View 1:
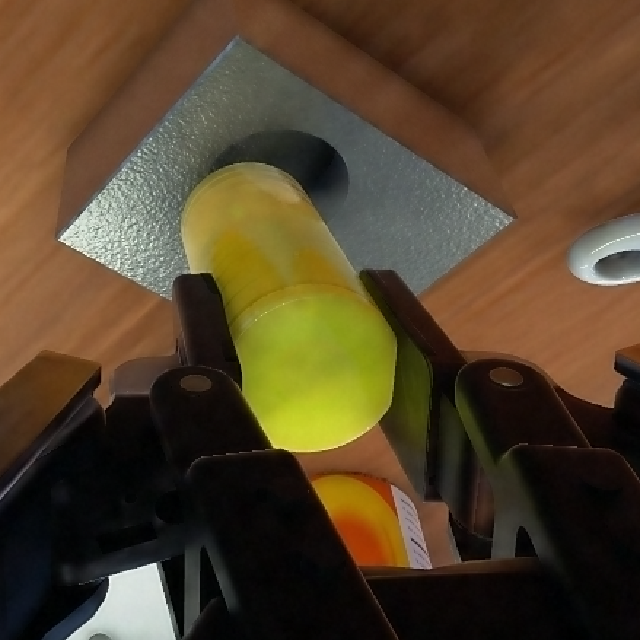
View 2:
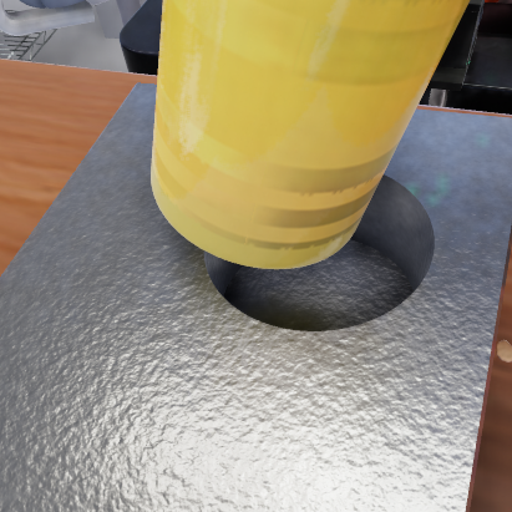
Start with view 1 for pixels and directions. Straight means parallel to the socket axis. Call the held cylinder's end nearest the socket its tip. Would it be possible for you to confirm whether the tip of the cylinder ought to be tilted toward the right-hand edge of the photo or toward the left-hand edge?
It ought to be tilted toward the right-hand edge.
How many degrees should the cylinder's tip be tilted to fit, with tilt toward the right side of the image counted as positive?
7.6°
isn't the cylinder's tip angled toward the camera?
no
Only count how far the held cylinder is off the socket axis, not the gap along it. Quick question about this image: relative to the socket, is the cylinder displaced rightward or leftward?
It's displaced leftward.
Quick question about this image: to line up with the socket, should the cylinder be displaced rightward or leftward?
It should be displaced rightward.
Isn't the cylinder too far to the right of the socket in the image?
No
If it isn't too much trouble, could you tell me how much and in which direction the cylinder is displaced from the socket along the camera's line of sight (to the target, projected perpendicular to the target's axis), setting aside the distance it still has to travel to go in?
4.7 mm away from the camera
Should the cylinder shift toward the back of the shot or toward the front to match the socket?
Toward the front
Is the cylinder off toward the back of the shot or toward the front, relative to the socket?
Toward the back
